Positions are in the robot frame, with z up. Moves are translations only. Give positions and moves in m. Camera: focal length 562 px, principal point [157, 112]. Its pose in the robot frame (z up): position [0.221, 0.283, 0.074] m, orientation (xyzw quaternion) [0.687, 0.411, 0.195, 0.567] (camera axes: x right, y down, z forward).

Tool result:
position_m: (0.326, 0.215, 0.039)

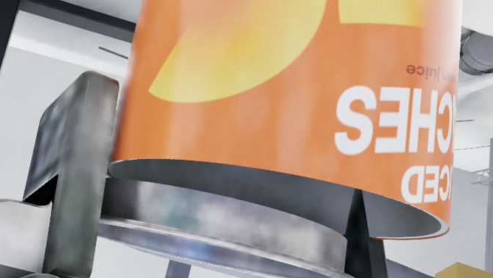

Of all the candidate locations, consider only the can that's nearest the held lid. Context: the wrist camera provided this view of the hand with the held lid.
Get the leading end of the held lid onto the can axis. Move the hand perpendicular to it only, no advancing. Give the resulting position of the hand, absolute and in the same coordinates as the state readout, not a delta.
(0.321, 0.232, 0.039)
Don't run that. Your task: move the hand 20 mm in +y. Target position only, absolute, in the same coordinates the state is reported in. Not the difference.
(0.326, 0.235, 0.039)
